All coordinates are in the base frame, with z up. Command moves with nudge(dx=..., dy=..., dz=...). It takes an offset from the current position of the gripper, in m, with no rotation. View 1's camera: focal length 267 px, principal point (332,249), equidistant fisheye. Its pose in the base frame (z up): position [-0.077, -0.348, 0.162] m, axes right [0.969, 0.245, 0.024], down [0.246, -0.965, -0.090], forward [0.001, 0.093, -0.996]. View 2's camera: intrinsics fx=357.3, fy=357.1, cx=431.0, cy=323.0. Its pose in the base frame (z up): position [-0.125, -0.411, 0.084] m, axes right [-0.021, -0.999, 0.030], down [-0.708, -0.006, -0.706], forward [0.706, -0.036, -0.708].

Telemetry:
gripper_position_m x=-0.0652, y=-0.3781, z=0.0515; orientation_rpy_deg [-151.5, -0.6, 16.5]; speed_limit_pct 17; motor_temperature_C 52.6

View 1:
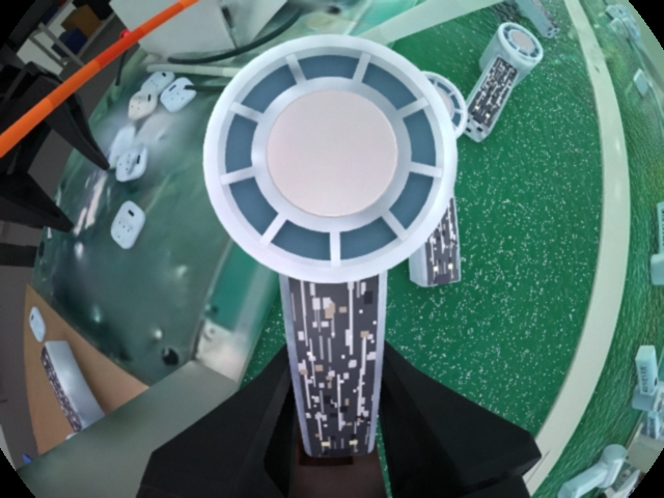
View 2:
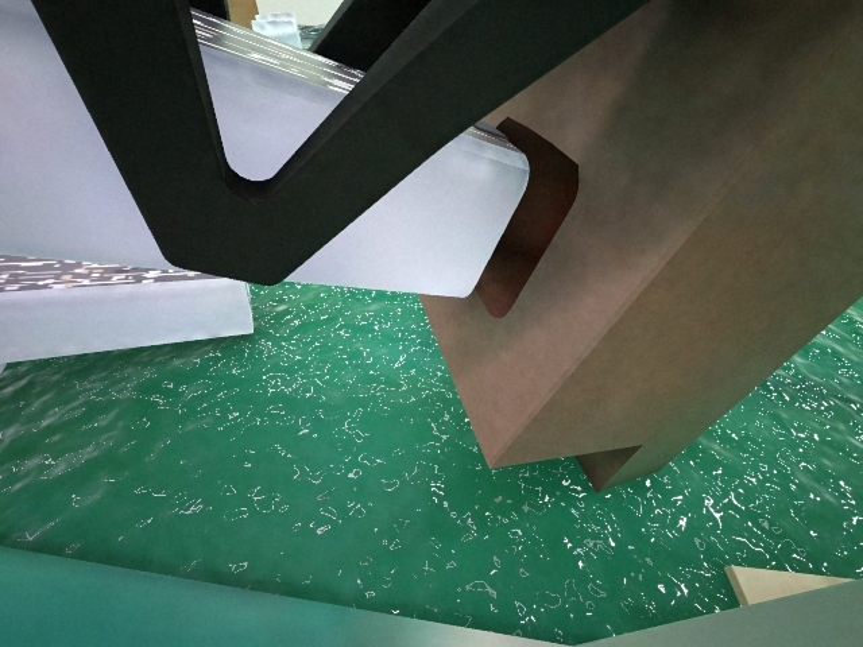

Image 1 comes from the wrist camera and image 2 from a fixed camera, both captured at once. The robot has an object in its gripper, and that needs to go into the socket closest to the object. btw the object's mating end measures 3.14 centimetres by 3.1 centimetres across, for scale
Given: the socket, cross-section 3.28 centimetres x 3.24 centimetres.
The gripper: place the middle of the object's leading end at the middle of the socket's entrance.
nudge(dx=-0.0052, dy=-0.0064, dz=0.0002)
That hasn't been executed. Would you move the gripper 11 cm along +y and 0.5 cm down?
nudge(dx=0.0000, dy=0.1100, dz=-0.0050)
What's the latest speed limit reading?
17%
